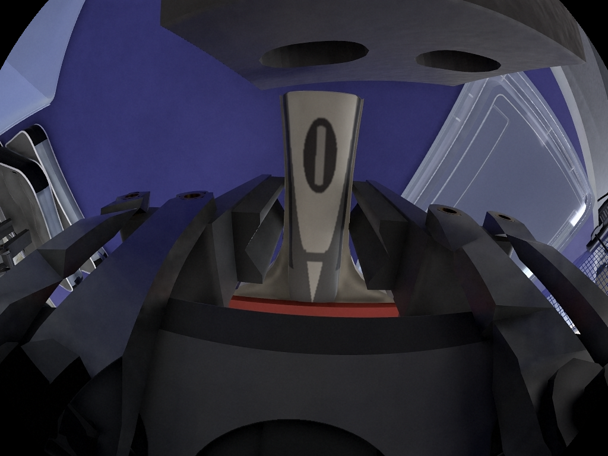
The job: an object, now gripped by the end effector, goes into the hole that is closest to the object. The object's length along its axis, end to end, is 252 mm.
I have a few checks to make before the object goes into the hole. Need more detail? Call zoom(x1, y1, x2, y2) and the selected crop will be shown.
zoom(90, 0, 440, 350)
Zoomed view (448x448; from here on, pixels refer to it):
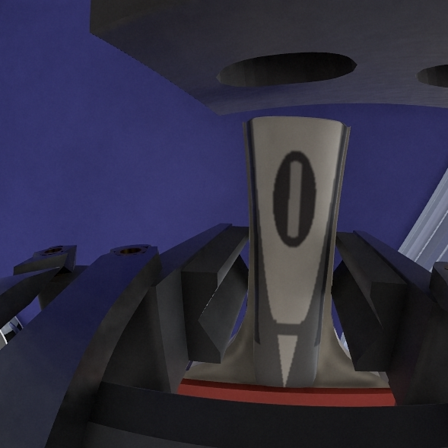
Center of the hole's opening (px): (286, 70)
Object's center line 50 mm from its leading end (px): (290, 267)
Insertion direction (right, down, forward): [-0.11, -0.92, -0.38]
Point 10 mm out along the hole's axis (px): (290, 102)
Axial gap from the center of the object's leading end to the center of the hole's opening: 13.8 mm
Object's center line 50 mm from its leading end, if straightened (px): (309, 265)
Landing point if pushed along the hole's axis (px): (292, 85)
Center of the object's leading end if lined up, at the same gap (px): (292, 115)
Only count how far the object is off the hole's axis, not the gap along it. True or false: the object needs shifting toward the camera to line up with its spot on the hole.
True
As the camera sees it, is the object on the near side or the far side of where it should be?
the far side
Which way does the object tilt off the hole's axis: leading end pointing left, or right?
Right
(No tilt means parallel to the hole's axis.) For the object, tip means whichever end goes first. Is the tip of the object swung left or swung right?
It's swung right.
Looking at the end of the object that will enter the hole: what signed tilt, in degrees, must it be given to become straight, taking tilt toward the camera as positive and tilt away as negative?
2°
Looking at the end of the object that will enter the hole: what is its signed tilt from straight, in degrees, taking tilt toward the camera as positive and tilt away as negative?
-2°
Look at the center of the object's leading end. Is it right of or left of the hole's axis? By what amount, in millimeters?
Right, 1.1 mm
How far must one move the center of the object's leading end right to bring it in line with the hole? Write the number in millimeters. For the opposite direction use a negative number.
-1.1
